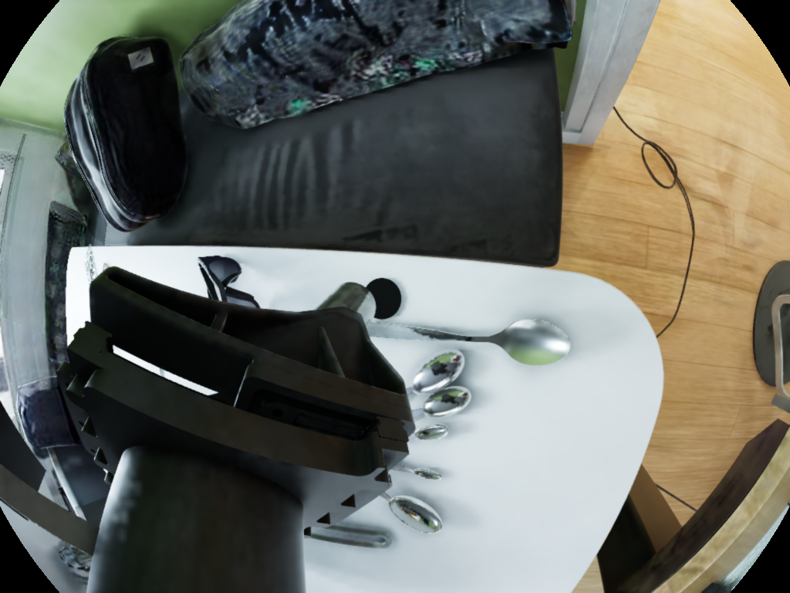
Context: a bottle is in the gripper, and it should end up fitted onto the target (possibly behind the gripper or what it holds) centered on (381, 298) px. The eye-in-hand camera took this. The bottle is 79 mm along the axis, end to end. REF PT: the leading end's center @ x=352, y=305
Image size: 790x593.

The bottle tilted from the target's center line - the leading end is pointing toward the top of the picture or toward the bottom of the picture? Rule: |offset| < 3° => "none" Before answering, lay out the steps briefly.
Leading end at x=352, y=305
10 mm back along its center line: x=347, y=310
If it were straight, that would be at x=345, y=305
The difference has a component of 5.5 px toward the bottom of the picture
At about 1.58 px/mm, that's 5.5 / 1.58 = 3.5 mm
Its rear end leans asin(3.5 / 10) = 20° that way, so its leading end points toward the top of the picture
=> Up

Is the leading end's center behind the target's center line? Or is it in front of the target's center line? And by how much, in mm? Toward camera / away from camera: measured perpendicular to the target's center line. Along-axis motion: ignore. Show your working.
Leading end at x=352, y=305, target at x=381, y=298
Gap along the axis ≈ 43.7 mm
Pushed straight on, it lands at x=377, y=303
Its miss has a component of 3.6 px away from the viewer
Scale that way ≈ 1.17 px/mm
Offset = 3.6 / 1.17 = 3.1 mm
=> Behind, 3.1 mm

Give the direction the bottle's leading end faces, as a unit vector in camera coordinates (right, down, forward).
[0.18, -0.34, 0.92]

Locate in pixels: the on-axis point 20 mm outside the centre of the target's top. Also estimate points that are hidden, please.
x=370, y=298
